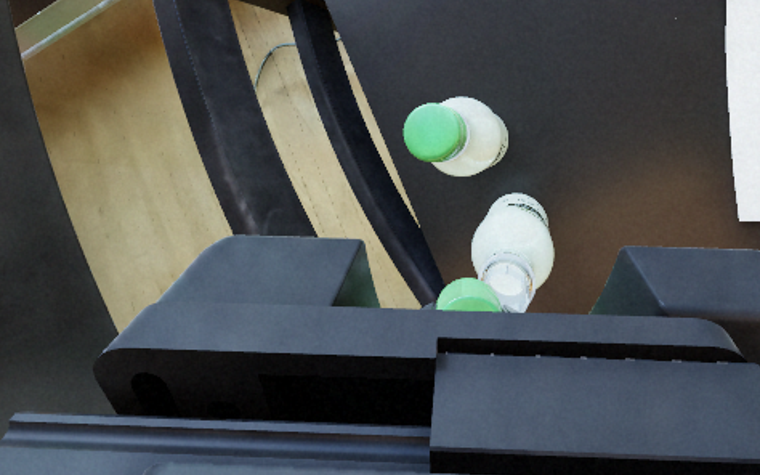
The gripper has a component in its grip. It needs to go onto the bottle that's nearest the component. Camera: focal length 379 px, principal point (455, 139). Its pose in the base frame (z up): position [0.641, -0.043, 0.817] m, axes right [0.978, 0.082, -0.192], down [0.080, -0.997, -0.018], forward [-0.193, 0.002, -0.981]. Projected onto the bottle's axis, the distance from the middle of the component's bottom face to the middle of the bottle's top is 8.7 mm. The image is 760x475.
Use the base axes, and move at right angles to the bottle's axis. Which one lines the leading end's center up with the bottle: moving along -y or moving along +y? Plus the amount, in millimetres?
3.6 mm +y
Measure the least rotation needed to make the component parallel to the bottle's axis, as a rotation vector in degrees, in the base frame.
[1, -10, 0]
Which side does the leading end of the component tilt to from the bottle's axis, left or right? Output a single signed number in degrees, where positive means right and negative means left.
-10
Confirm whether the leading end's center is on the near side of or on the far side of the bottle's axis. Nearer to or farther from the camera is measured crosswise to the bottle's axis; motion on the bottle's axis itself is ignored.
far side
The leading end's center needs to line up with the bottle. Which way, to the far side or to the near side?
near side
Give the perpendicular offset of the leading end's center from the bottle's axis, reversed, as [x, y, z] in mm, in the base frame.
[13.0, 3.6, 0.0]
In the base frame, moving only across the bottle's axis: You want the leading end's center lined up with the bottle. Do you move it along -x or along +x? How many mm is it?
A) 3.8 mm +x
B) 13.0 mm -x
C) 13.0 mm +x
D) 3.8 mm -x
C
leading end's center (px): (468, 310)
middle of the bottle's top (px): (503, 298)
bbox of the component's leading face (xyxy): [436, 278, 500, 343]
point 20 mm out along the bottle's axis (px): (500, 320)
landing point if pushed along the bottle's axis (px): (471, 301)
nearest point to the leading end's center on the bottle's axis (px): (502, 307)
